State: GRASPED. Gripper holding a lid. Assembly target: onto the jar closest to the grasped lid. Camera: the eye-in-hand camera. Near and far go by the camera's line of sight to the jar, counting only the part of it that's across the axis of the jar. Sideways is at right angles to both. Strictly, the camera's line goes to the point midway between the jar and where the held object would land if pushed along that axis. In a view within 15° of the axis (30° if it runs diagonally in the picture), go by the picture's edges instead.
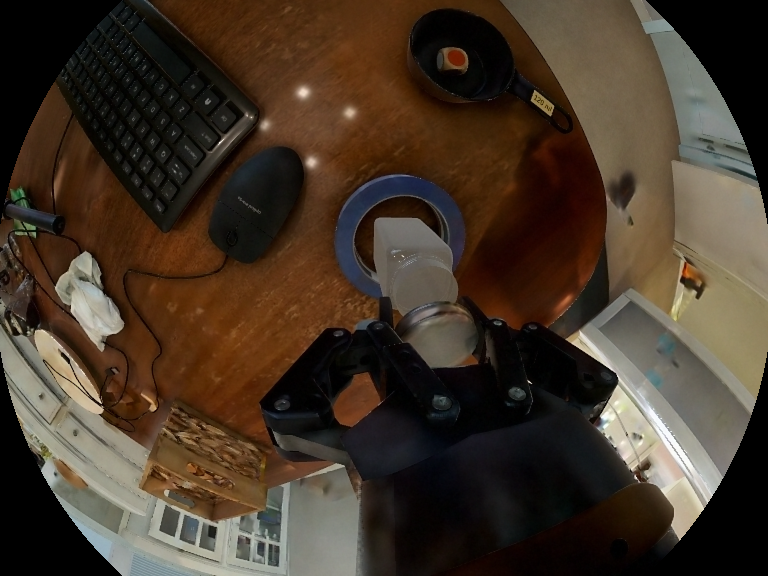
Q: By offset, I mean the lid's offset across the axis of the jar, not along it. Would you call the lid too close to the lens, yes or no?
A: No
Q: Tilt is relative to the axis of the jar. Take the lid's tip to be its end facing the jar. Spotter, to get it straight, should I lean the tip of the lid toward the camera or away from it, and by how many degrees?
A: Away from the camera, 4°
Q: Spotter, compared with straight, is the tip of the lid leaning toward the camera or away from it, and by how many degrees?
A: Toward the camera, 4°
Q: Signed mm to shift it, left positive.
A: -6.0 mm
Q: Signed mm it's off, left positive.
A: 6.0 mm
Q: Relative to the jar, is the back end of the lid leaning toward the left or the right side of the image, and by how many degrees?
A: Toward the left side, 5 degrees
